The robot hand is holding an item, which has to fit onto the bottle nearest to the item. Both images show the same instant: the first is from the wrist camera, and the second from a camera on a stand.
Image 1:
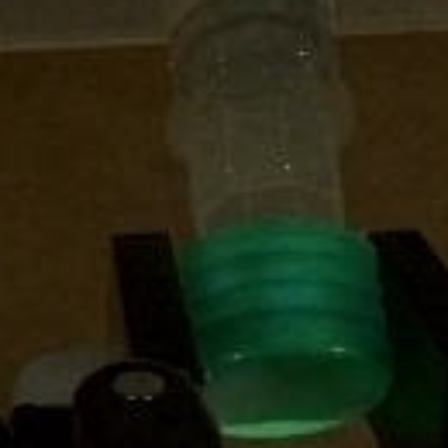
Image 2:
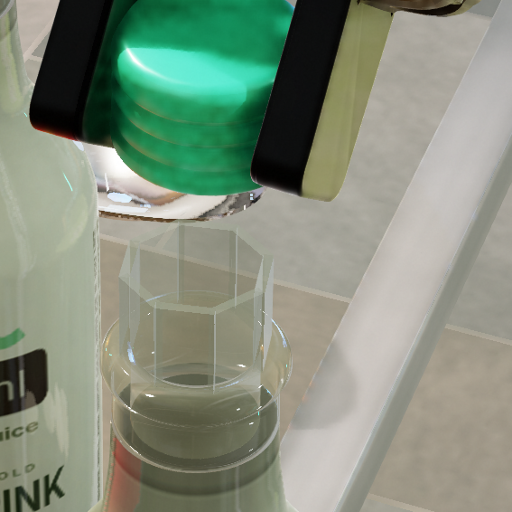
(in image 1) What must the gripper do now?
Swing the item's rear end 2° nearer to the camera, pivoting on its leading end. Shift the item 10.6 mm further from the camera. Then slide it straight on.
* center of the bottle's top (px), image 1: [269, 223]
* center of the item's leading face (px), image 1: [268, 269]
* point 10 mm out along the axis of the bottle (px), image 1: [276, 290]
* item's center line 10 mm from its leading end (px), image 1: [277, 345]
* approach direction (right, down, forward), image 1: [-0.01, -0.88, 0.48]
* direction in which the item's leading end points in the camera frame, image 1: [-0.03, -0.89, 0.45]
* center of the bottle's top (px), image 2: [196, 265]
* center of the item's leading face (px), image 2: [209, 137]
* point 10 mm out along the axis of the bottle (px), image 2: [197, 204]
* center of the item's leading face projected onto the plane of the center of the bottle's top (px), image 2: [208, 216]
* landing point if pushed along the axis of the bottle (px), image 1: [259, 178]
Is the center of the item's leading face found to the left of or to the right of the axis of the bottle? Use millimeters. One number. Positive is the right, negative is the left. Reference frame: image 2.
+1.6
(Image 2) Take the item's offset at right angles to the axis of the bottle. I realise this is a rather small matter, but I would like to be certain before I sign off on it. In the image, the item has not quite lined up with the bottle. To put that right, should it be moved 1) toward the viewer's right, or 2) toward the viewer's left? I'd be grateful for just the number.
2
